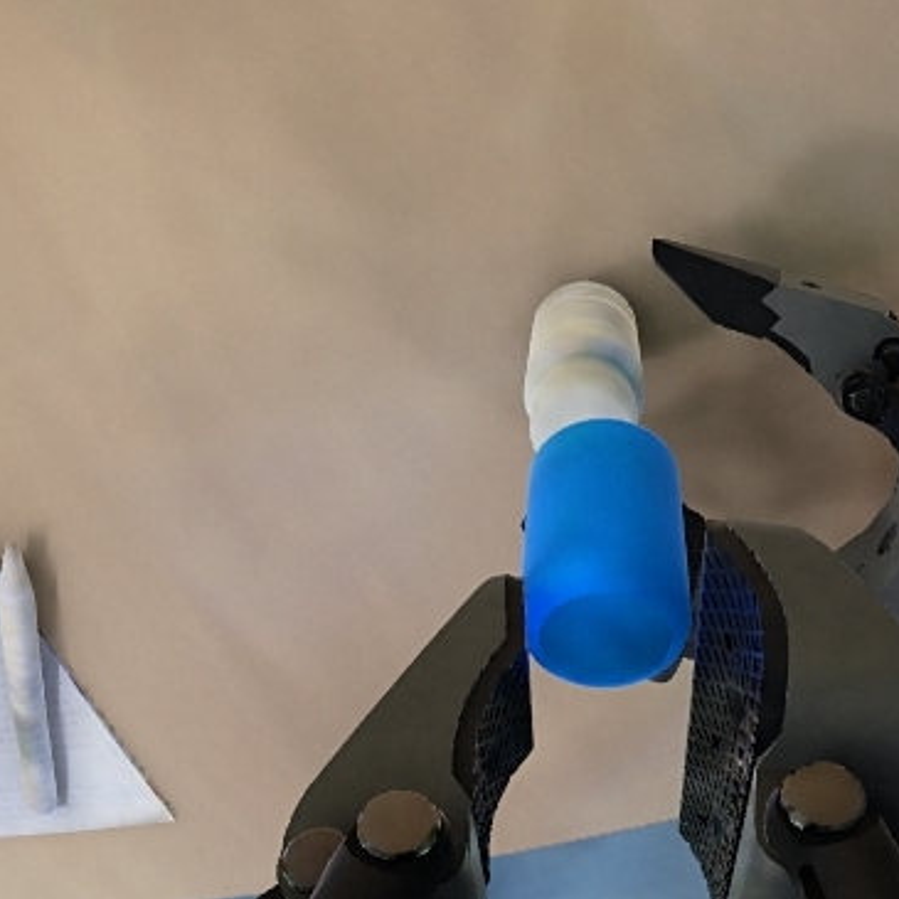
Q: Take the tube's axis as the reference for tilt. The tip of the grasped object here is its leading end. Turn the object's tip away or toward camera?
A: away

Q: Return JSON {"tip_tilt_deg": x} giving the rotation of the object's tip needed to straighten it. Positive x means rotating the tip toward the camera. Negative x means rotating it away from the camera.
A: {"tip_tilt_deg": -8}

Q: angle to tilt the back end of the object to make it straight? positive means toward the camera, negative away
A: +8°

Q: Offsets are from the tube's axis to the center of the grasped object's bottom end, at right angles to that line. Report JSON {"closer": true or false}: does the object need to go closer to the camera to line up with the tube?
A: {"closer": false}

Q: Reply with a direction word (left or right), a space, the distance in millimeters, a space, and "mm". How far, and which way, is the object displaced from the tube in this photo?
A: right 3 mm

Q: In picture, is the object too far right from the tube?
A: Yes
